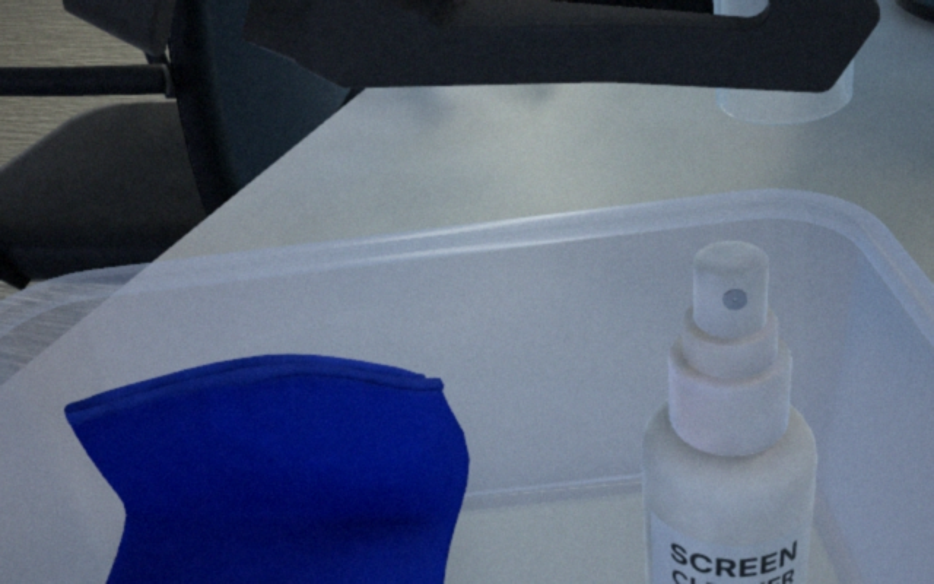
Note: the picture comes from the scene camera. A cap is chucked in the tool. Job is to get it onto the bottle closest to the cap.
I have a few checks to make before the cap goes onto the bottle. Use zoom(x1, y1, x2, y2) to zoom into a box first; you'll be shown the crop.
zoom(634, 70, 934, 370)
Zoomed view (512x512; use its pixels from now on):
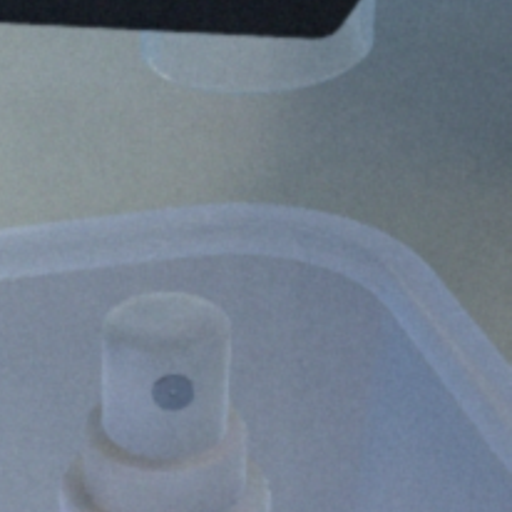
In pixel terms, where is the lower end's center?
x=255, y=49
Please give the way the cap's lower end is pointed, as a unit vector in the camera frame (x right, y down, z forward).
[0.17, 0.83, 0.53]
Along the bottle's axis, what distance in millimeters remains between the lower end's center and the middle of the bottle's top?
30.6 mm
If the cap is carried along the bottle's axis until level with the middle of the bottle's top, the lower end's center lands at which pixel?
x=242, y=318
